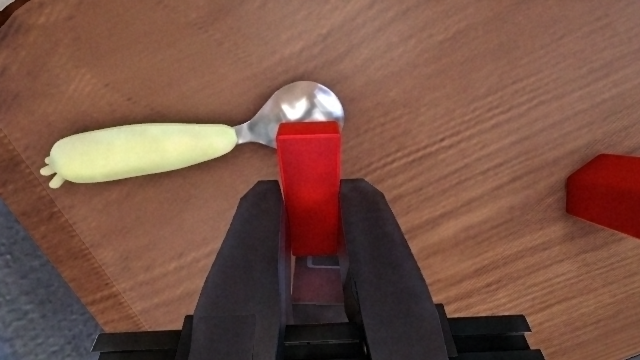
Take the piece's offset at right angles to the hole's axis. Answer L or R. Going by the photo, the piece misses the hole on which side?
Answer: L
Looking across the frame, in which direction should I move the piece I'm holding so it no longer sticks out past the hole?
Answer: To the right.
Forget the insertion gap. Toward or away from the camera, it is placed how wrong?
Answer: Too much toward the camera
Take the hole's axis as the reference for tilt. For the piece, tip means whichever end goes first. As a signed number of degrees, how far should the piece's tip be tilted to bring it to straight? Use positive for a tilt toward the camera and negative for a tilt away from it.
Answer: +8°
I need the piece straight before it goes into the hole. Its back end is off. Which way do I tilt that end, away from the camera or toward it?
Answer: Away from the camera.
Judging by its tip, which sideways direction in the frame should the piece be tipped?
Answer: Left
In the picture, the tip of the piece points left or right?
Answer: right
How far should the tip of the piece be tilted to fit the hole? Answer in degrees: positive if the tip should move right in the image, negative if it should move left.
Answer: -4°
